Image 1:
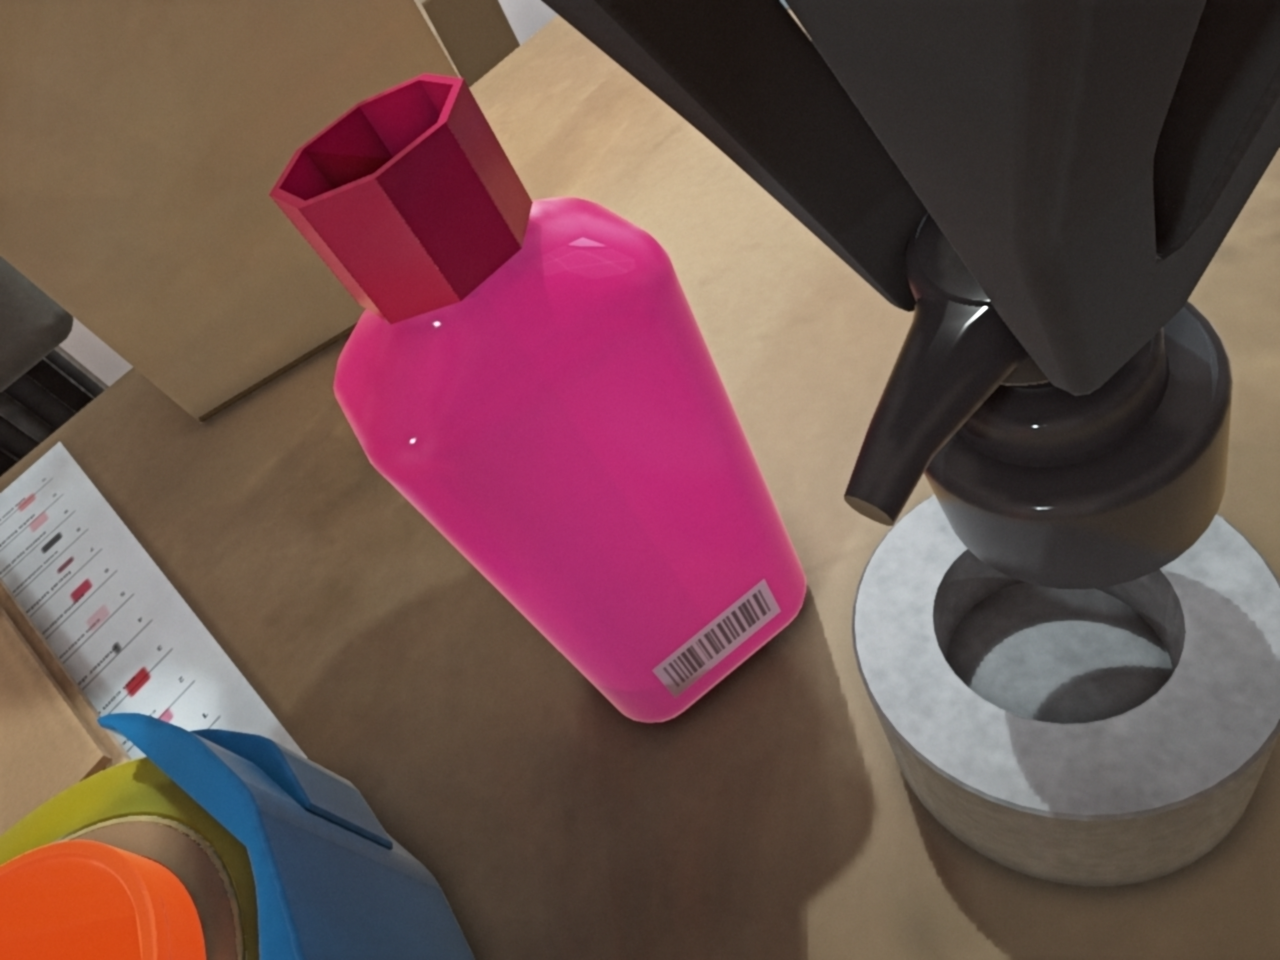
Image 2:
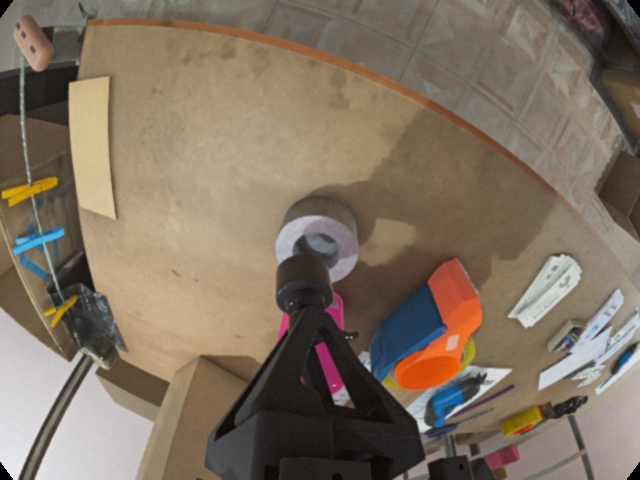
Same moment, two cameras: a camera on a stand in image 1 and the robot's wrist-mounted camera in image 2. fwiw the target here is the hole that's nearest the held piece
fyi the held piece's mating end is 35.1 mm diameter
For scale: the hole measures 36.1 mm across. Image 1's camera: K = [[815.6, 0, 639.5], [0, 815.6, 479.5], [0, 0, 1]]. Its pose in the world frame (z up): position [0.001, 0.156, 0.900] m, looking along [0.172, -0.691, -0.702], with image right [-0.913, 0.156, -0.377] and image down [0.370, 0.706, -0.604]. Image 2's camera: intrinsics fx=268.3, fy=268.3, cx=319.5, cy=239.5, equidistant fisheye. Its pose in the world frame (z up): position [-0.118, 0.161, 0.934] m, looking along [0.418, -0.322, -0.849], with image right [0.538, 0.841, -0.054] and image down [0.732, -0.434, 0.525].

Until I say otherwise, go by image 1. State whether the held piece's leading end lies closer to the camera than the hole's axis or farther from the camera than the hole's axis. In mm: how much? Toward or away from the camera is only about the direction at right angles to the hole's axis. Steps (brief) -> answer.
Image 1: leading end at (1071, 470), hole at (1050, 615)
Image 2: leading end at (302, 275), hole at (316, 253)
Let g be the gap along the axis, d the offset away from image 1's camera, and s the offset to the right in image 1
s ≈ 3.2 mm
In image 1 it looks 20.0 mm out along the axis: 0.48 g + 0.88 d - 0.02 s = 20.0
In image 2 it looks -7.4 mm across the axis (right is positive): -0.98 d - 0.22 s = -7.4
Solving: g = 29.3 mm, d = 6.8 mm
=> 6.8 mm farther

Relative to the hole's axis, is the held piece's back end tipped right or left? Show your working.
Leading end at (1071, 470)
20 mm back along its center line: (1053, 392)
If it were straight, that would be at (1070, 370)
The difference has a component of 17.7 px left
At about 9.28 px/mm, that's 17.7 / 9.28 = 1.9 mm
Its back end leans asin(1.9 / 20) = 5° that way, so its leading end points right
=> Left

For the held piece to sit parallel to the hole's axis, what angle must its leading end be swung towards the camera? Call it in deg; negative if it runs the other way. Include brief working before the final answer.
If it were straight, the held piece would be seen about 38° from end-on
It's seen about 29° from end-on
Its back end leans 38 - 29 = 9° closer to the camera, so its leading end points farther from the camera
=> 9
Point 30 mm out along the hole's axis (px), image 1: (1045, 507)
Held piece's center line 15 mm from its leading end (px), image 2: (303, 291)
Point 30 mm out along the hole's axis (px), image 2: (313, 279)
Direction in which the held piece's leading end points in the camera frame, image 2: [-0.11, -0.59, 0.80]
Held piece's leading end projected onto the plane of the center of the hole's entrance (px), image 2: (306, 250)
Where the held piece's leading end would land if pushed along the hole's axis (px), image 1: (1072, 579)

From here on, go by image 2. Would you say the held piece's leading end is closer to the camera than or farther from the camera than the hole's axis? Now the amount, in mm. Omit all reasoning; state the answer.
1.4 mm closer

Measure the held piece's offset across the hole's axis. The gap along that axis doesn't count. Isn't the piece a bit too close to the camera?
Yes
